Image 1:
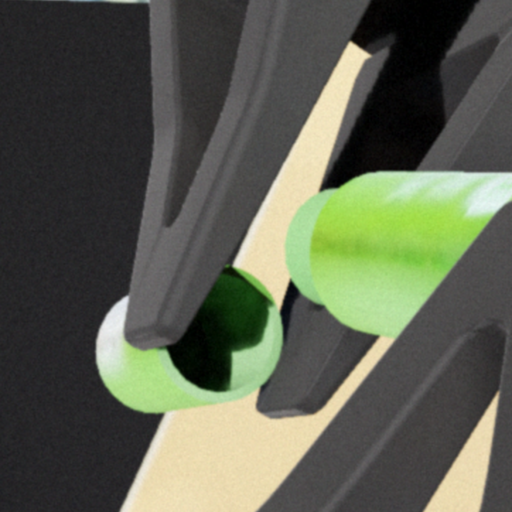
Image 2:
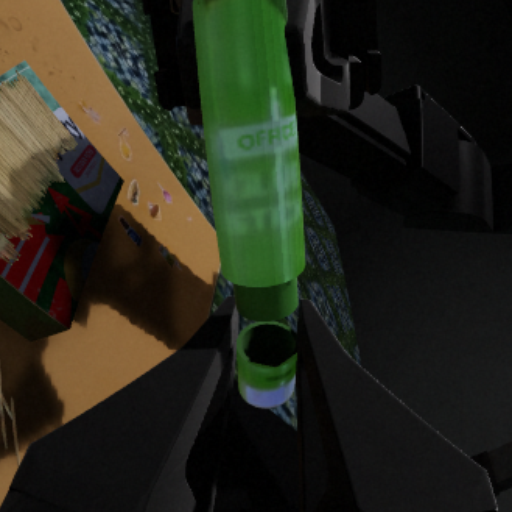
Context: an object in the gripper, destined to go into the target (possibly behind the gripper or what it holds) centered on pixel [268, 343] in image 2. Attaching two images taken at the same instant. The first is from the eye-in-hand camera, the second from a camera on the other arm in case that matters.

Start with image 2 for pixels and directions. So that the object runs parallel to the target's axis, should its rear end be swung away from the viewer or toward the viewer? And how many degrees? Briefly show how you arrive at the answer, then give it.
If it were straight, the object would be seen about 46° from end-on
It's seen about 57° from end-on
Its rear end leans 57 - 46 = 11° away from the viewer, so its leading end points toward the viewer
So: 11 deg toward
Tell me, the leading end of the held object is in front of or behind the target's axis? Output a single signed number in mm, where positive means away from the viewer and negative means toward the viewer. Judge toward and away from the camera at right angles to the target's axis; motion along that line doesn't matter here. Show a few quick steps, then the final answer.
Image 2: leading end at (267, 303), target at (268, 343)
Image 1: leading end at (337, 247), target at (220, 332)
Let g be the gap along the axis, d the offset away from image 2's camera, and s the offset to the right in image 2
s ≈ -0.7 mm
In image 2 it looks 9.5 mm out along the axis: 0.64 g + 0.77 d = 9.5
In image 1 it looks 16.3 mm out along the axis: 0.42 g - 0.58 d - 0.7 s = 16.3
Solving: g = 25.5 mm, d = -8.8 mm
So: -8.8
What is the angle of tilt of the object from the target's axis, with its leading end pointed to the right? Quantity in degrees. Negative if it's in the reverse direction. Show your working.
Leading end at (267, 303)
50 mm back along its center line: (246, 84)
If it were straight, that would be at (272, 88)
The difference has a component of 28.1 px to the left
At about 5.32 px/mm, that's 28.1 / 5.32 = 5.3 mm
Its rear end leans asin(5.3 / 50) = 6° that way, so its leading end points to the right
So: +6
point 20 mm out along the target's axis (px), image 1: (286, 314)
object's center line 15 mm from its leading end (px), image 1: (402, 254)
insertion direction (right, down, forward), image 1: [-0.56, 0.25, 0.79]
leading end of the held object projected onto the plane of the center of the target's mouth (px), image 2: (265, 366)
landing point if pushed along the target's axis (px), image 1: (249, 277)
